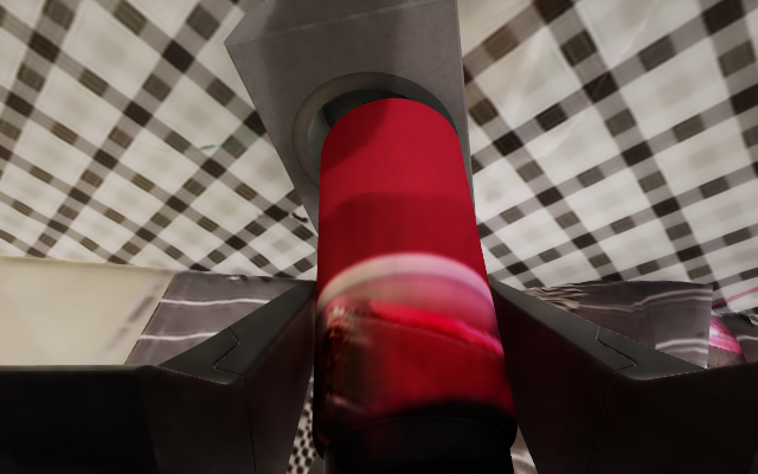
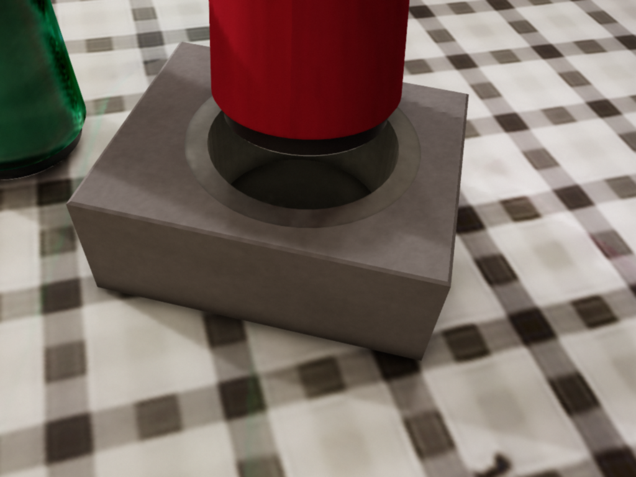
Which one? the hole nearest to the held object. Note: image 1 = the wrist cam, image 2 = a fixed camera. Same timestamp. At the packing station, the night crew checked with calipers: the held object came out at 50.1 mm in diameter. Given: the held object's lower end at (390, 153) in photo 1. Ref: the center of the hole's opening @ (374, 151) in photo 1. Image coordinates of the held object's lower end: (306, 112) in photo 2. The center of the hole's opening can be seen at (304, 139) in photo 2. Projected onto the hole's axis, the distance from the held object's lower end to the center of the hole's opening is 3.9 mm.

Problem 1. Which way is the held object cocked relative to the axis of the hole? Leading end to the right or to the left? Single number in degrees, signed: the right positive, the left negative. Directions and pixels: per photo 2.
1
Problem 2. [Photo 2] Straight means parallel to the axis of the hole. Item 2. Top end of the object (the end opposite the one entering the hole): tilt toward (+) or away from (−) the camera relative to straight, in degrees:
-8°
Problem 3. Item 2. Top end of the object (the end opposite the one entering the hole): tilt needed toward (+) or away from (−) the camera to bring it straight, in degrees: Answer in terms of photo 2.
8°
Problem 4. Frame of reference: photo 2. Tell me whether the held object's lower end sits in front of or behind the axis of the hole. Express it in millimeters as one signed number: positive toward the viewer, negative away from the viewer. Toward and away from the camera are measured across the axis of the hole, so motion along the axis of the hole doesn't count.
-6.8
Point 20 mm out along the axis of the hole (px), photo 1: (368, 186)
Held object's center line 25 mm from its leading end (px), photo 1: (393, 194)
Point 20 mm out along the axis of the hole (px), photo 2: (307, 77)
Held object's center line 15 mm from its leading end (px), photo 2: (307, 60)
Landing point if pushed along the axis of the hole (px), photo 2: (305, 123)
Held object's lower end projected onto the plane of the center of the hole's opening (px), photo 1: (390, 146)
